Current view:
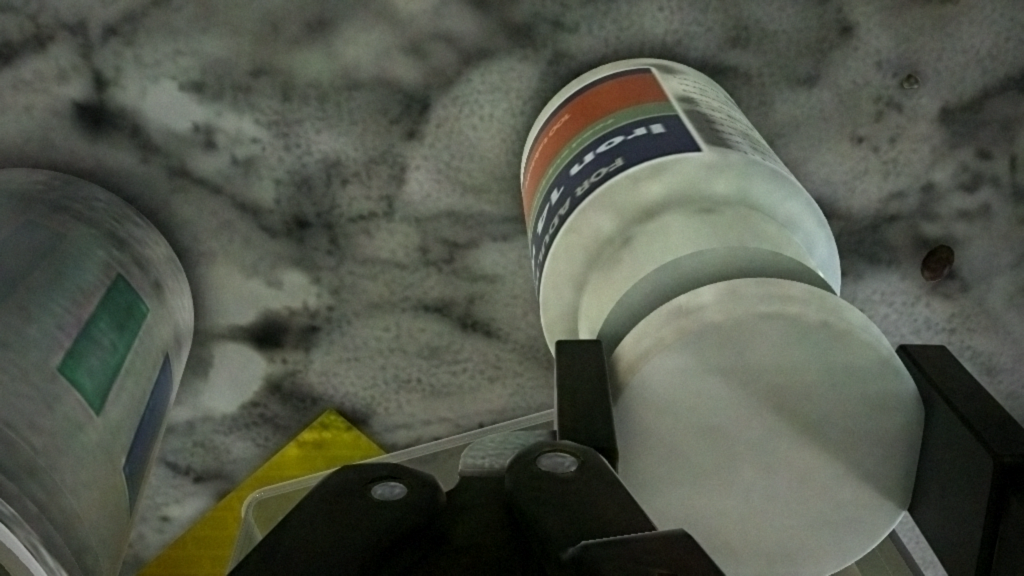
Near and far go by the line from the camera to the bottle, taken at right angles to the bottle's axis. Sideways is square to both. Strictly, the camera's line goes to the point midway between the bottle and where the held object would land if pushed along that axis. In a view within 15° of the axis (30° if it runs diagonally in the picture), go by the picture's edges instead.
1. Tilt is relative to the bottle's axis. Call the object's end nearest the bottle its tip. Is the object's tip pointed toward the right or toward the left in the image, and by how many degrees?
Toward the right, 3°
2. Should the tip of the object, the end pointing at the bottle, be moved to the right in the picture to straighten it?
No
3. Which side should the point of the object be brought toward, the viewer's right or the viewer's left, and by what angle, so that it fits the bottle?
The viewer's left, 3°
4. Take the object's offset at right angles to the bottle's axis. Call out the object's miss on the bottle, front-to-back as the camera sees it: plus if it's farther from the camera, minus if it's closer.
+6 mm
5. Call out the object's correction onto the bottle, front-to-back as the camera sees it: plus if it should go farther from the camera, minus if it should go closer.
-6 mm
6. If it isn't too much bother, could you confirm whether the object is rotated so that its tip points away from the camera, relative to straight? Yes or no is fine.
Yes
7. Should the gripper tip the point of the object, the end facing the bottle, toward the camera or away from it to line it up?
Toward the camera
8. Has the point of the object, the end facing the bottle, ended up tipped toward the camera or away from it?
Away from it
